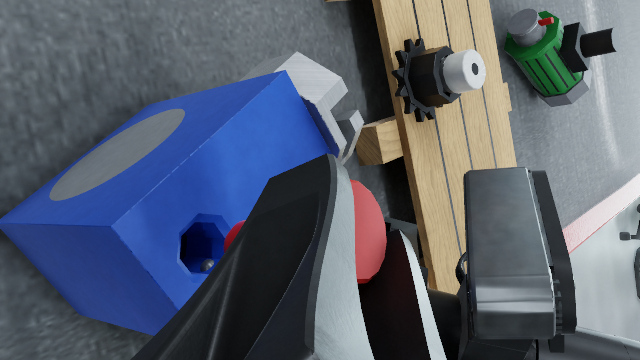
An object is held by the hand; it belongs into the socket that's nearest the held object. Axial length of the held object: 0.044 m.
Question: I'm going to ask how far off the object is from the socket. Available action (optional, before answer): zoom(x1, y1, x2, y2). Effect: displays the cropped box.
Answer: zoom(120, 40, 440, 360)
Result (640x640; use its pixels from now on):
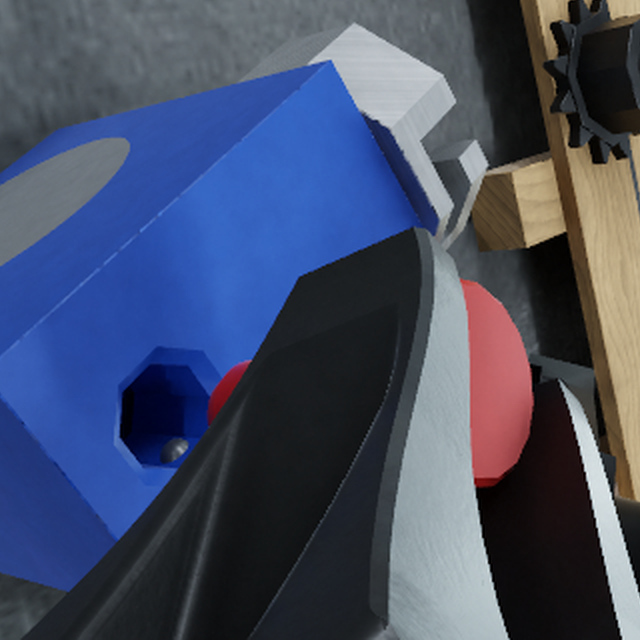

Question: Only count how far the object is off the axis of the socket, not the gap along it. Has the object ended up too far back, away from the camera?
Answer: No

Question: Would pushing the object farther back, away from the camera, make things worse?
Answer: No

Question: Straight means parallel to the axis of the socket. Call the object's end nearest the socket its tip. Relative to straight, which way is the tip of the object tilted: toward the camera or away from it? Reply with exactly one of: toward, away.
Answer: toward

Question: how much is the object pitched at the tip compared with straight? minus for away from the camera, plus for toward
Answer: +5°

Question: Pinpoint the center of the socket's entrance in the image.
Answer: (175, 416)

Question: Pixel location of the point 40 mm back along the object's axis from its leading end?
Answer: (453, 384)

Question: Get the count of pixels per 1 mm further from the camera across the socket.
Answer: 5.2

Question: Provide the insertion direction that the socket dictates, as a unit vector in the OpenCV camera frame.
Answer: [-0.72, 0.05, 0.69]

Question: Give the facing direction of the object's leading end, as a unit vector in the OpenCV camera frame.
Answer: [-0.77, 0.18, 0.61]

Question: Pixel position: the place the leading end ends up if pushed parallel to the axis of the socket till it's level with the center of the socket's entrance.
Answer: (163, 413)

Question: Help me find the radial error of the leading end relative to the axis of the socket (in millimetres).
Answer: 2 mm
